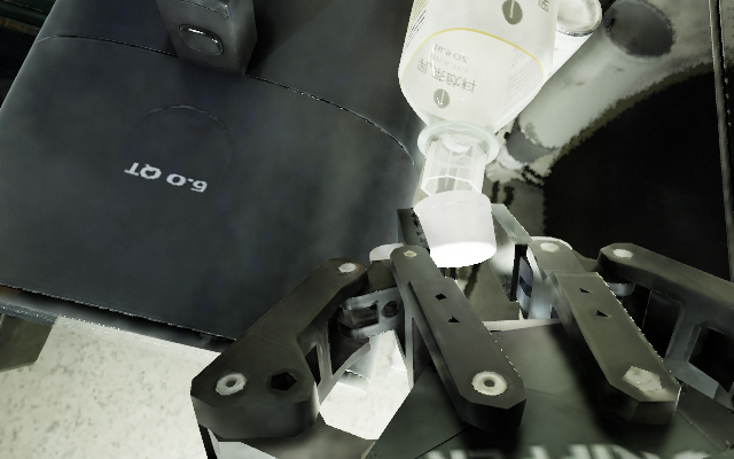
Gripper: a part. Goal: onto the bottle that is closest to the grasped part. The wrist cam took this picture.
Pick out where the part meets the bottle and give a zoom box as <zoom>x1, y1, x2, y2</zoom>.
<zoom>390, 170, 520, 300</zoom>
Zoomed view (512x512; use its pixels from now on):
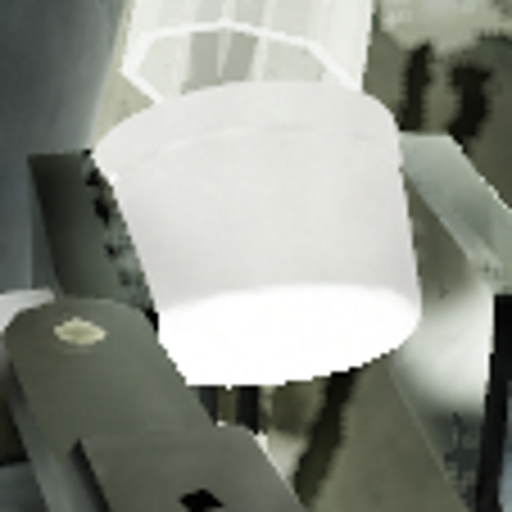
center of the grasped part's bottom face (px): (240, 149)
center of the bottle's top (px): (237, 80)
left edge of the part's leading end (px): (90, 162)
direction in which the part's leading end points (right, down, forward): [-0.04, -0.92, 0.39]
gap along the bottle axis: 8.7 mm

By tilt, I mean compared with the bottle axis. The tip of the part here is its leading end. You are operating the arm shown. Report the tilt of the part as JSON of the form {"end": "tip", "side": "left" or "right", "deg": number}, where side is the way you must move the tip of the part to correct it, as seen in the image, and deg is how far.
{"end": "tip", "side": "right", "deg": 15}

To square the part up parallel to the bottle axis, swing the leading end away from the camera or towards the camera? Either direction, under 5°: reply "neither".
neither
